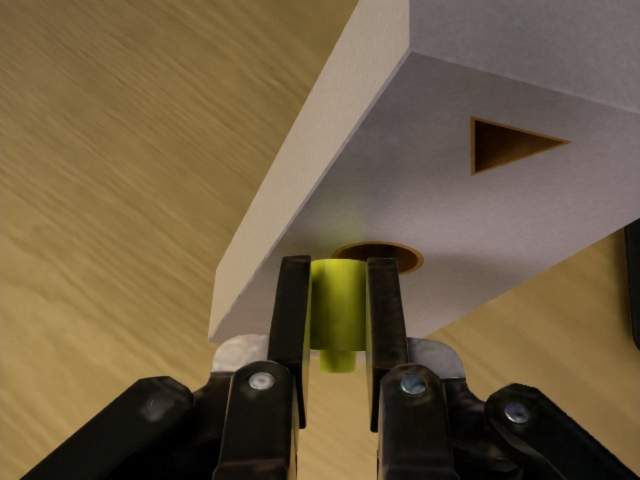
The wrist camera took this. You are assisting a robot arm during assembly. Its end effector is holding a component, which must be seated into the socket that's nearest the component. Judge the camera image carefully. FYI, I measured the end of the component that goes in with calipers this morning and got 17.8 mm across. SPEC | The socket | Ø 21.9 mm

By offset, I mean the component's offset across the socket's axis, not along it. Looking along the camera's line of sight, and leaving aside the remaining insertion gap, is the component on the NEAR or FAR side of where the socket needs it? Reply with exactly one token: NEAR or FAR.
NEAR

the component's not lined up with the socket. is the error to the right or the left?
to the left

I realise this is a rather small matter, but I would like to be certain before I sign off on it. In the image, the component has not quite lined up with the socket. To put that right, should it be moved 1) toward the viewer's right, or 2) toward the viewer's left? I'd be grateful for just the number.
1

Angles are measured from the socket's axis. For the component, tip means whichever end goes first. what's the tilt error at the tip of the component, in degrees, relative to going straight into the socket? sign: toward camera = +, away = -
+14°

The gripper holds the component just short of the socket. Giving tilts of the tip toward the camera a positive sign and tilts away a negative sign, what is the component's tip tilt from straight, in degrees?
+14°
